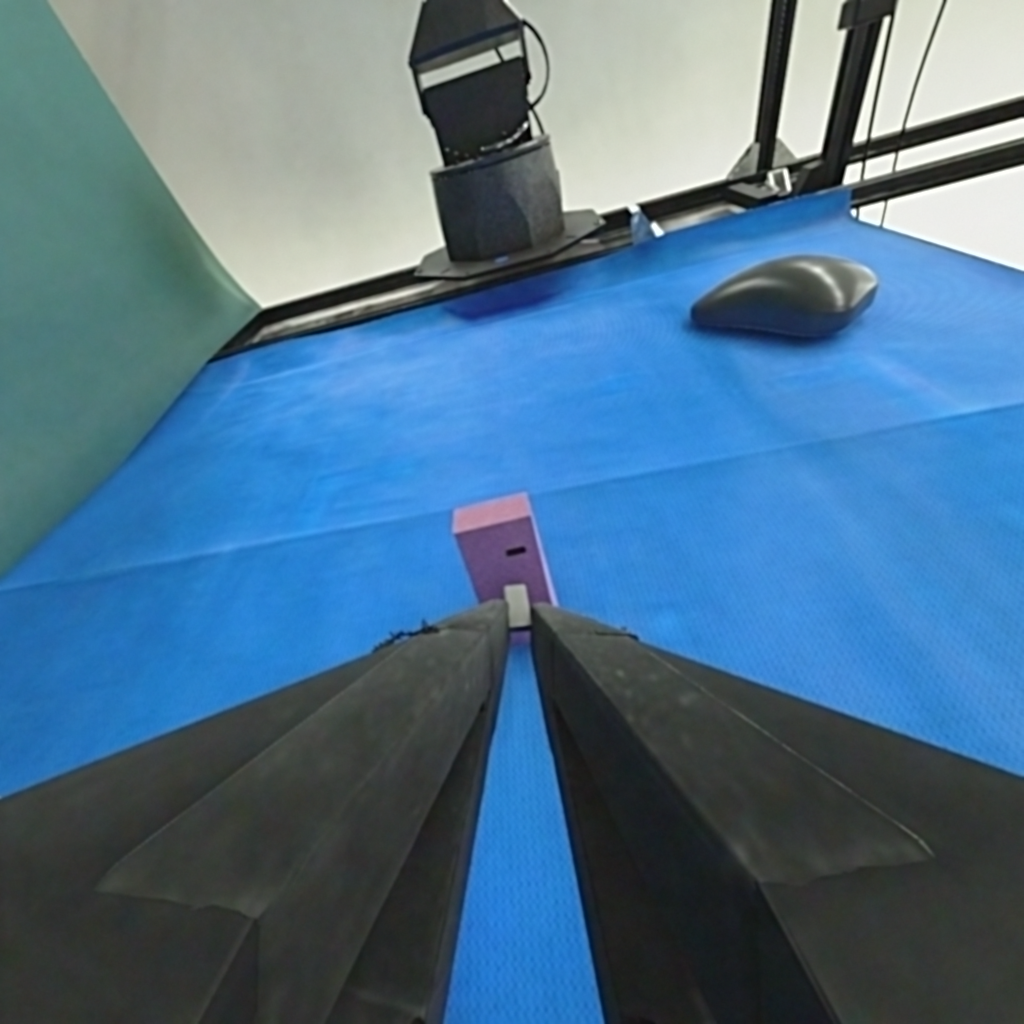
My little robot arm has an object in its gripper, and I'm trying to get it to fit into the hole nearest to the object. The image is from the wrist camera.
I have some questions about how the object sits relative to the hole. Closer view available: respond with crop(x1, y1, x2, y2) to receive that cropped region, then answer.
crop(440, 470, 590, 620)
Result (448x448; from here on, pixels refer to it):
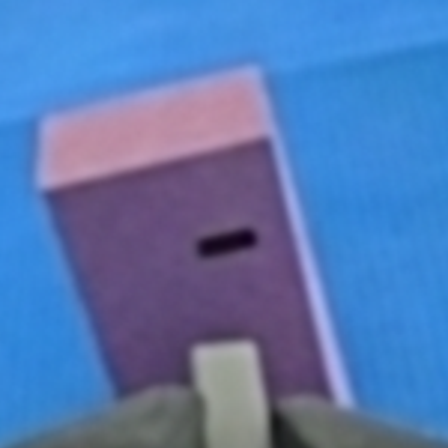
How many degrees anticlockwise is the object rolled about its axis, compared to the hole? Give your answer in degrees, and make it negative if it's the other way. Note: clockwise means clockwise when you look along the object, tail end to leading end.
-11
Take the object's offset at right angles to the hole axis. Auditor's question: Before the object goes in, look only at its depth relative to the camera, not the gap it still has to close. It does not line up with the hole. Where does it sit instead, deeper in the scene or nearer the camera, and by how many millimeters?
Nearer the camera, 4 mm
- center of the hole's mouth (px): x=226, y=243
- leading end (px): x=222, y=352
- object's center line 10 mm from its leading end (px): x=236, y=443
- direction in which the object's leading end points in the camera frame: [-0.09, -0.49, 0.87]
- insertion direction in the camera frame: [-0.08, -0.49, 0.87]
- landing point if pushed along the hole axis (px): x=203, y=206
